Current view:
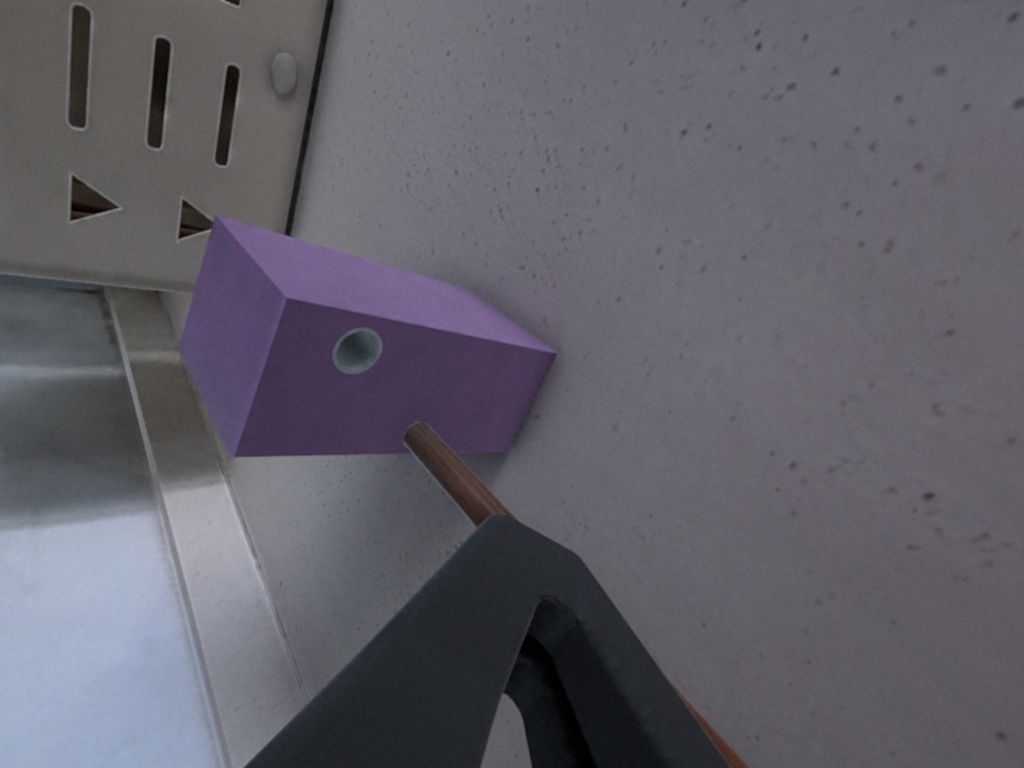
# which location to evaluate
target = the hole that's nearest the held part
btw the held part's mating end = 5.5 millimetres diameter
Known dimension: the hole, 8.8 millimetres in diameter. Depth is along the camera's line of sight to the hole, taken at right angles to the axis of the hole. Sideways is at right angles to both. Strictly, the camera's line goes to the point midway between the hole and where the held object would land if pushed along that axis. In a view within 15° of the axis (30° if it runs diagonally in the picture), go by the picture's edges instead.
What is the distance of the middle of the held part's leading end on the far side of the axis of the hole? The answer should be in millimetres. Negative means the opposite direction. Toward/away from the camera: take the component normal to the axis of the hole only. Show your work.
Leading end at (412, 430), hole at (358, 351)
Gap along the axis ≈ 27.1 mm
Pushed straight in, it lands at (343, 351)
Its miss has a component of 9.6 px closer to the camera
Scale that way ≈ 4.19 px/mm
Offset = 9.6 / 4.19 = 2.3 mm
So: -2.3

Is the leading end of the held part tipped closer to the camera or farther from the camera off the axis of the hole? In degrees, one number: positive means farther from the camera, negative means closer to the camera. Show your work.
If it were straight, the held part would be seen about 48° from end-on
It's seen about 62° from end-on
Its rear end leans 62 - 48 = 14° farther from the camera, so its leading end points closer to the camera
So: -14
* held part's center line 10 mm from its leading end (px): (451, 473)
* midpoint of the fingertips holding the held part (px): (527, 561)
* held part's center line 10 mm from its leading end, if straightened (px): (446, 467)
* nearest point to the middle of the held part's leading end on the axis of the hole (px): (429, 428)
